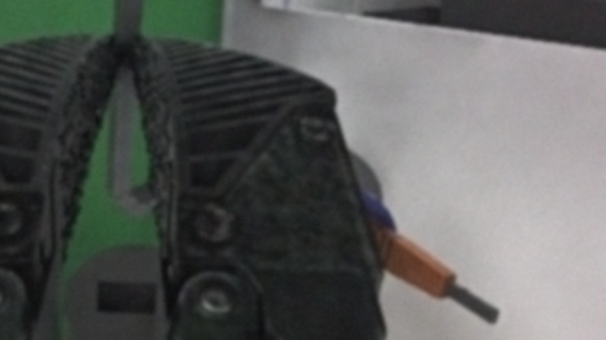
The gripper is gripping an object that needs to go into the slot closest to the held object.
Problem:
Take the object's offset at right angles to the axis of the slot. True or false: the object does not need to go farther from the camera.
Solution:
True

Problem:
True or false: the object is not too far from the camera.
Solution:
False

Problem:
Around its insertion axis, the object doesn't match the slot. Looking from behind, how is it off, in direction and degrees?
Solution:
Counter-clockwise by 26°

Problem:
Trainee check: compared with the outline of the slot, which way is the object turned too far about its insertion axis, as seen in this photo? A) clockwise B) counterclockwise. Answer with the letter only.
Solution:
B

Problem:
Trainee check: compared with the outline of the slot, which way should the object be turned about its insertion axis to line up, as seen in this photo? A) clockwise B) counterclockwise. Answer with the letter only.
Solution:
A

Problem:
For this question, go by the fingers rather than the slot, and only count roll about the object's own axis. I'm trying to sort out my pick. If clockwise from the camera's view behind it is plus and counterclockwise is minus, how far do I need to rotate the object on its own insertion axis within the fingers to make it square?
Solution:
26°

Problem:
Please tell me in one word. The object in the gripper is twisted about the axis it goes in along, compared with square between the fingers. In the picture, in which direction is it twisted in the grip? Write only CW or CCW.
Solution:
CCW
